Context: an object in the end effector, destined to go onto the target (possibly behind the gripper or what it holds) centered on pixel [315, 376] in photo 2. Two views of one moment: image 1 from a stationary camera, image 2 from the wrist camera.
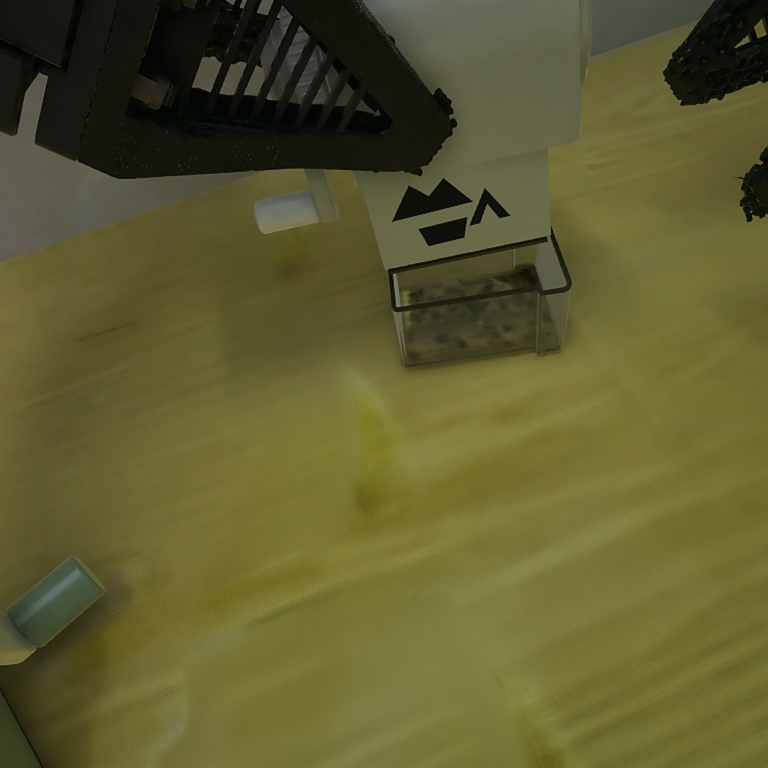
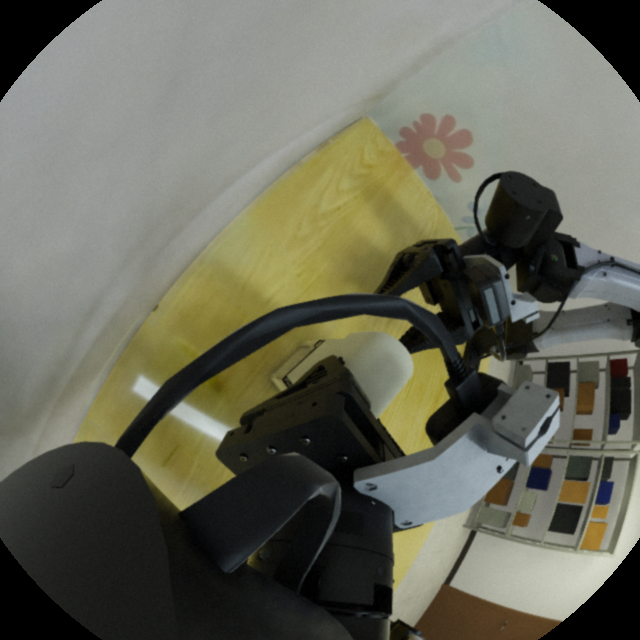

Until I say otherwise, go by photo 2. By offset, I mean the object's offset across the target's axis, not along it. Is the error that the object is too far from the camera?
No
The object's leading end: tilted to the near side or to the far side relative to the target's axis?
Far side
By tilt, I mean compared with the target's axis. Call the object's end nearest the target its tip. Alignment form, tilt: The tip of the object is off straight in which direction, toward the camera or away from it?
The tip is off straight by 2.3° away from the camera.
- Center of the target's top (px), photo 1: (471, 255)
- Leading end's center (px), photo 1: (456, 211)
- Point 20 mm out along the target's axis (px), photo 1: (467, 204)
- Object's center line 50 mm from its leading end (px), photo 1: (431, 51)
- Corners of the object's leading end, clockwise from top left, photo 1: (378, 186), (519, 155), (551, 241), (386, 275)
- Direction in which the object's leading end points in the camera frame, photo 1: [0.21, 0.64, 0.73]
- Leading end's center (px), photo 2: (321, 377)
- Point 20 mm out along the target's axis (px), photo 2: (328, 378)
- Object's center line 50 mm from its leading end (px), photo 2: (357, 384)
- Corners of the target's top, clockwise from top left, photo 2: (279, 377), (321, 337), (346, 374), (309, 415)
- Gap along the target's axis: 16 mm
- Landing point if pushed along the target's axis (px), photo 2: (311, 376)
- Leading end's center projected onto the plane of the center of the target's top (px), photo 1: (460, 251)
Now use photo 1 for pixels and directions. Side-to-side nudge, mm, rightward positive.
3 mm
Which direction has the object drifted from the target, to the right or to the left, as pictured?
It has drifted to the left.
